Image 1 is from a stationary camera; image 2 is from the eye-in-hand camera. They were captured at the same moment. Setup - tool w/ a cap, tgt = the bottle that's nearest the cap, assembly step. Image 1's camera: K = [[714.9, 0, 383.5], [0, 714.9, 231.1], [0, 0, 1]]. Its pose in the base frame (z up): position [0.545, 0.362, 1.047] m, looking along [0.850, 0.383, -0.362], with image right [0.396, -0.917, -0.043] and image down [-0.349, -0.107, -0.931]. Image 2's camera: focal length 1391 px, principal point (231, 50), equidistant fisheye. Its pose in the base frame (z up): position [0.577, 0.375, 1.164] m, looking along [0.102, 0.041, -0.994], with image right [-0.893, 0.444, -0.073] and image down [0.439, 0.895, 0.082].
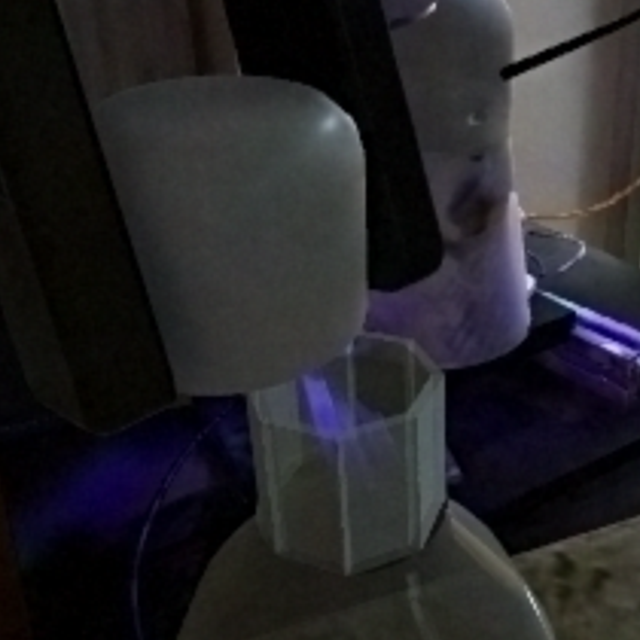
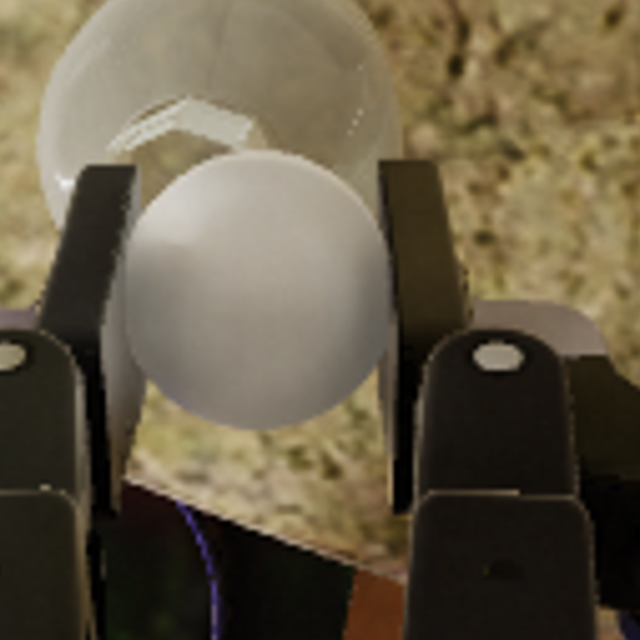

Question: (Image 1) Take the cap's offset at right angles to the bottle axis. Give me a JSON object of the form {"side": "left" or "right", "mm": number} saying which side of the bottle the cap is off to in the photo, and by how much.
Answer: {"side": "left", "mm": 11.4}

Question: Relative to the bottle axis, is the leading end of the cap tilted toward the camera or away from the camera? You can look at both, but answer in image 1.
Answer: away

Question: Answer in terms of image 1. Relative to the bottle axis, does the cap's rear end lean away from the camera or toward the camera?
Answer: toward

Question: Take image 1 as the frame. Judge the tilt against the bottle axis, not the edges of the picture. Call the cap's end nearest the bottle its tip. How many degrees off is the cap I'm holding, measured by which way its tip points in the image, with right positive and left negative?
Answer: -2°
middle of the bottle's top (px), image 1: (343, 376)
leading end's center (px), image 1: (234, 309)
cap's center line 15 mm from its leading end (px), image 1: (221, 182)
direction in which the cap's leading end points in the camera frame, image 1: [-0.02, 0.88, 0.47]
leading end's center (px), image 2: (260, 275)
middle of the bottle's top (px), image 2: (181, 210)
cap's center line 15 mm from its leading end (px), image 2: (256, 293)
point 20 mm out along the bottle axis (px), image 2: (160, 247)
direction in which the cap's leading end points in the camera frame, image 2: [0.05, 0.04, 1.00]
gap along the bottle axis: 10.5 mm
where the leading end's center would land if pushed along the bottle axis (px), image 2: (265, 254)
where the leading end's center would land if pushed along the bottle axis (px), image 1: (245, 392)

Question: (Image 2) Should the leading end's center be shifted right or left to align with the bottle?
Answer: left

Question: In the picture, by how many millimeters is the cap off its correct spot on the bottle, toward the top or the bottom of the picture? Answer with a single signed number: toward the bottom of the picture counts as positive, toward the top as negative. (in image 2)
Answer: +5.3 mm

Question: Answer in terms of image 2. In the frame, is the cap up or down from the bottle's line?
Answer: It's down from the line in the frame.
